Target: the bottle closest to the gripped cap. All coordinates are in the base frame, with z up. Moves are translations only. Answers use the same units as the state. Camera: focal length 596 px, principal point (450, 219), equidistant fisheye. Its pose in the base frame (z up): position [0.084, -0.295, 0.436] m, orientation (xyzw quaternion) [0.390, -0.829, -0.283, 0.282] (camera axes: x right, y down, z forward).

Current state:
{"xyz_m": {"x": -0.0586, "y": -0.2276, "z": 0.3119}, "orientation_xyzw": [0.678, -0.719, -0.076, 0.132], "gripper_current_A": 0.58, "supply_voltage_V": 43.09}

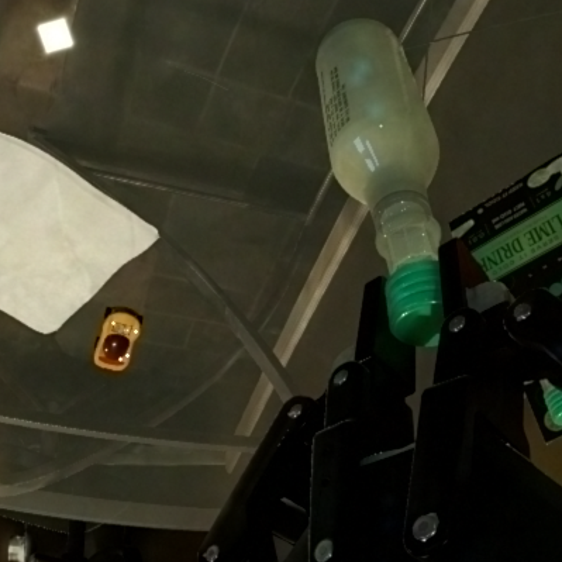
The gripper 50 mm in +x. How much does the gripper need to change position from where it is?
{"x": 0.0500, "y": 0.0000, "z": 0.0000}

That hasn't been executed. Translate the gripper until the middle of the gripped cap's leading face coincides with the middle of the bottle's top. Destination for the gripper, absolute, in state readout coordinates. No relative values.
{"x": -0.0682, "y": -0.2221, "z": 0.2971}
